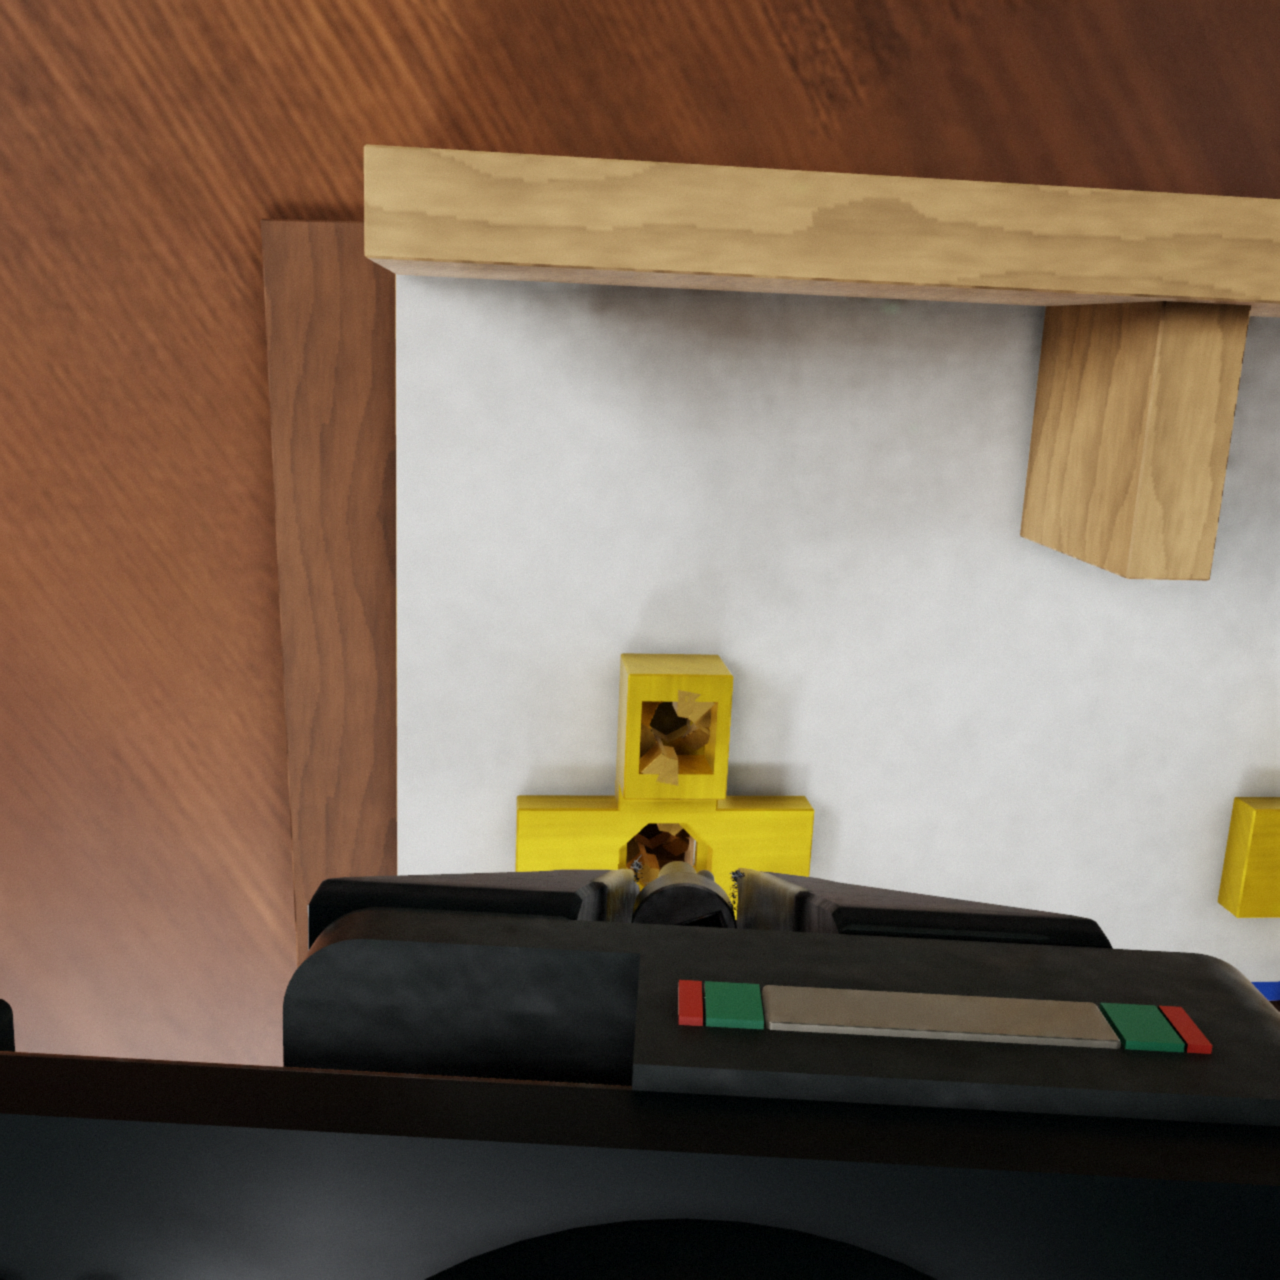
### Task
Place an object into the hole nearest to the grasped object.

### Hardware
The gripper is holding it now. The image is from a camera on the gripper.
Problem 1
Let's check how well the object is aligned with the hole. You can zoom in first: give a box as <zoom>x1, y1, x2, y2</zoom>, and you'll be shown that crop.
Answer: <zoom>550, 750, 790, 990</zoom>
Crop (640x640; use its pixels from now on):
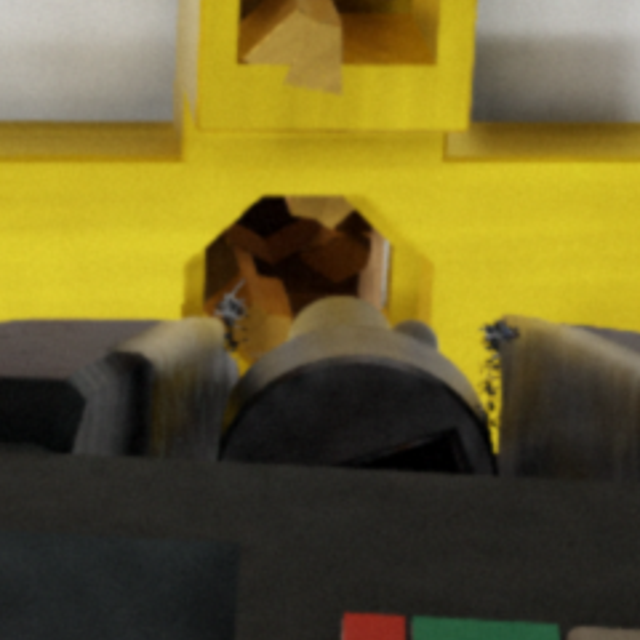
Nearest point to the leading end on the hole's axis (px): [343, 427]
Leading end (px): [339, 334]
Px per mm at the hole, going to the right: 16.5
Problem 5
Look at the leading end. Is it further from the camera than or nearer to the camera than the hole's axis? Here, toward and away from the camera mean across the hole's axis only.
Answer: Nearer
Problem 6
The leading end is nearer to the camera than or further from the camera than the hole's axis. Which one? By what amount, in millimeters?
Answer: 5.5 mm nearer
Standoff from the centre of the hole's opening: 15.7 mm
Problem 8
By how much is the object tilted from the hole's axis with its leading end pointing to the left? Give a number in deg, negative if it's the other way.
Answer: -5
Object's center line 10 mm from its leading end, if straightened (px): [365, 413]
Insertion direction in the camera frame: [-0.11, -0.24, 0.97]
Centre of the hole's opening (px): [307, 312]
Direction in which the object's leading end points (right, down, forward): [-0.02, -0.25, 0.97]
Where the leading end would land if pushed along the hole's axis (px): [303, 225]
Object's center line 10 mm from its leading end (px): [347, 415]
